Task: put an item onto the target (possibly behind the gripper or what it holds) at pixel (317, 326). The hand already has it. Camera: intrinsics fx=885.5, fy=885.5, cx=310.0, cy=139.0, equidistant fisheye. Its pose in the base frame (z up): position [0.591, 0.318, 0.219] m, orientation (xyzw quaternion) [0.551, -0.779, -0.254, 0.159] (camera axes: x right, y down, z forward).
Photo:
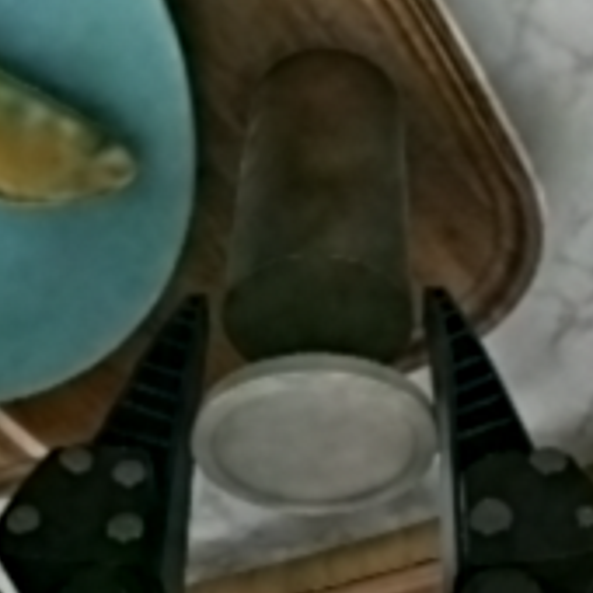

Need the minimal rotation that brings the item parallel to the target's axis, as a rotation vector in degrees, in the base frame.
[-1, 1, 0]
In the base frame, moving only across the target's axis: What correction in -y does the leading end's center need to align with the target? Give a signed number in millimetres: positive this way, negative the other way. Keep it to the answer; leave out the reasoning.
-2
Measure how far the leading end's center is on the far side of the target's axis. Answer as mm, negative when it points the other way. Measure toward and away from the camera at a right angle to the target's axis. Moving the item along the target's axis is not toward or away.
-5
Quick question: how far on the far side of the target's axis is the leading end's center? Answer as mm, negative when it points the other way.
-5
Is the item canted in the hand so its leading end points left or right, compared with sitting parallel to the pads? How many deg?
Can't tell exactly from this view: probably between 4.0 degrees left and 25.0 degrees right. I'd look again from closer, or from another side.
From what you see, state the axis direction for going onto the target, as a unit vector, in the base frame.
[0.00, 0.00, -1.00]
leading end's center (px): [315, 430]
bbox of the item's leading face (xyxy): [194, 351, 436, 493]
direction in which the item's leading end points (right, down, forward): [0.01, -0.58, 0.82]
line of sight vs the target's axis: 46.9 degrees
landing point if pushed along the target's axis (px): [319, 310]
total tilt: 1.2 degrees
